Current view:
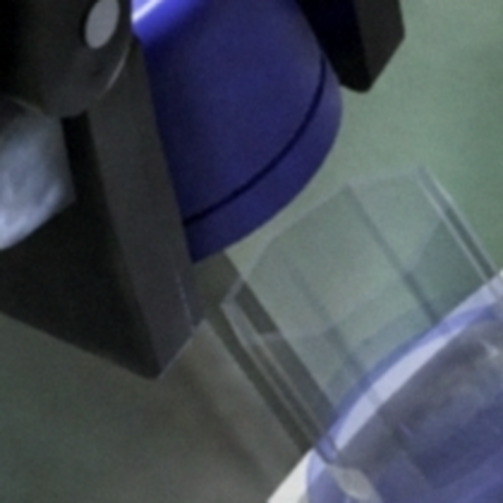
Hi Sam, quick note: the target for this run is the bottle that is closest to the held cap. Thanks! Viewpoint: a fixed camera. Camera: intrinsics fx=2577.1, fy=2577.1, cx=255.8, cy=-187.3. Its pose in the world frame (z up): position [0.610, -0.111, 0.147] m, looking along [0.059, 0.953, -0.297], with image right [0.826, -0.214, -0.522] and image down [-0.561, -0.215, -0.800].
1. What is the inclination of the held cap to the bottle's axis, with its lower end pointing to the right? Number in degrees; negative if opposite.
-5
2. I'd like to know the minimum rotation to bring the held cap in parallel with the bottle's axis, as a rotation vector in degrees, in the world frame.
[-11, -5, 0]
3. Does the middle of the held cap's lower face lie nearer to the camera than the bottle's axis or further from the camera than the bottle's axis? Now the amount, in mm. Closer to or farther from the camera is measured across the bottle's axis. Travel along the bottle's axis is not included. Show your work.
Lower end at [185, 155], bottle at [334, 253]
Gap along the axis ≈ 19.7 mm
Pushed straight on, it lands at [295, 312]
Its miss has a component of 25.4 px nearer to the camera
Scale that way ≈ 4.72 px/mm
Offset = 25.4 / 4.72 = 5.4 mm
Answer: nearer, 5.4 mm
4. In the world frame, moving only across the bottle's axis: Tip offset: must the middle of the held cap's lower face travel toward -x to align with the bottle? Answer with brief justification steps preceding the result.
Move to the right ≈ 6.4 mm, along [1.00, 0.03, 0.00]
Move further from the camera ≈ 5.4 mm, along [-0.03, 1.00, 0.00]
x: 6.4 × 1.0 + 5.4 × -0.03 = 6.2 mm
Answer: no
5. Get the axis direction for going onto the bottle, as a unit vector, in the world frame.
[0.00, 0.00, -1.00]
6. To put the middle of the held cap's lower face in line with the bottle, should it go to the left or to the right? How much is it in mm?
right, 6.4 mm
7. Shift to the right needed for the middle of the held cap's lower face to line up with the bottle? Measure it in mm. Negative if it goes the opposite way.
6.4
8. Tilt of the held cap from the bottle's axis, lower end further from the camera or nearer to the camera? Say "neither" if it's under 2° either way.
further
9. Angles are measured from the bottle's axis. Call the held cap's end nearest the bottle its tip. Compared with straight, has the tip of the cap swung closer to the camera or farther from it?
farther
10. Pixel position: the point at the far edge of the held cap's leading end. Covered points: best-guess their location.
[137, 78]
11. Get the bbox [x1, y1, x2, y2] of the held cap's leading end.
[32, 41, 342, 279]
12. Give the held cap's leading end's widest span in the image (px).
341 px
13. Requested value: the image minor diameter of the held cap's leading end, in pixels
191 px
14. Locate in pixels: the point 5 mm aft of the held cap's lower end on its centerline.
[163, 115]
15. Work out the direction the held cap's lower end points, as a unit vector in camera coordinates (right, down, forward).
[0.39, 0.79, 0.47]
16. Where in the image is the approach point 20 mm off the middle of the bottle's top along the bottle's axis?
[226, 95]
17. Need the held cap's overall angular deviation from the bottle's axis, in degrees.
12°
